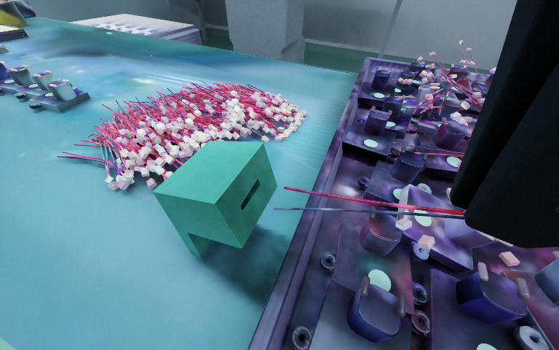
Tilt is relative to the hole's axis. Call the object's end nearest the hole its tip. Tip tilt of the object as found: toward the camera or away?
As found, the tip is tilted 2.1° away from the camera.
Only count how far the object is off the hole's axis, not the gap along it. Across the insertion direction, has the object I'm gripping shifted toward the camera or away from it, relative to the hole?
It has shifted away from the camera.
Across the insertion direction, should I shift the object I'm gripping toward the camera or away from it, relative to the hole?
I should shift it toward the camera.
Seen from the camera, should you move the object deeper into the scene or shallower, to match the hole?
Shallower
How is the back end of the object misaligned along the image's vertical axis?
Tilted up
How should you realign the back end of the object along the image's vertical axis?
Tilt it down
